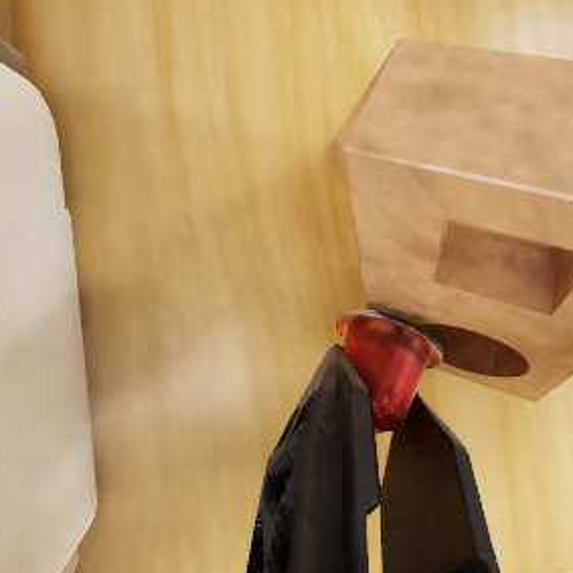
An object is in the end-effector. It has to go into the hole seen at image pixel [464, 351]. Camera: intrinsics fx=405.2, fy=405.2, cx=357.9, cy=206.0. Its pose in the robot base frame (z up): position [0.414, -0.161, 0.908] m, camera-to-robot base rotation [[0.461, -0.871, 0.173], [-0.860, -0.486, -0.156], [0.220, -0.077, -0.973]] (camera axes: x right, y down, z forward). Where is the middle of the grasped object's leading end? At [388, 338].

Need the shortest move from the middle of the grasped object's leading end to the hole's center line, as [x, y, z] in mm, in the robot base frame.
[4.5, -21.6, 10.8]

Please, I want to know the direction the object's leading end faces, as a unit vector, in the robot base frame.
[0.88, -0.03, -0.47]

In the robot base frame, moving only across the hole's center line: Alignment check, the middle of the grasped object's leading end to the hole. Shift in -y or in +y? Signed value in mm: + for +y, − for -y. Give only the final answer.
-21.6

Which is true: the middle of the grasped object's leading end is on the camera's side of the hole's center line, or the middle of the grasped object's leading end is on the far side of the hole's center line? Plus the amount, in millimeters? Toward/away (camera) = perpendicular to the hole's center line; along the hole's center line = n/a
0.5 mm to the far side

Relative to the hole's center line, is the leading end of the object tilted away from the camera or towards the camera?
away

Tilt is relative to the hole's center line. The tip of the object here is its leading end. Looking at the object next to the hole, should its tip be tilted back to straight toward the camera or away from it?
Its tip should be tilted back toward the camera.

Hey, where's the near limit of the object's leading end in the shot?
[390, 313]

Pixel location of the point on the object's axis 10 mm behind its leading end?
[378, 367]

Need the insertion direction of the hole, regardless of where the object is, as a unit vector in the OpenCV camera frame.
[0.34, -0.77, 0.54]

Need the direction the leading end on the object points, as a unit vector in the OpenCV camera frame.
[0.33, -0.72, 0.61]

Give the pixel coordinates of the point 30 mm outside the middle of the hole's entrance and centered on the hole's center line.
[443, 454]

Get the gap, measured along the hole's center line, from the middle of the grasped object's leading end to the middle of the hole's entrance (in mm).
3.7

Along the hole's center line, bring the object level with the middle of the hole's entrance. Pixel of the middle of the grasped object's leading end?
[391, 328]
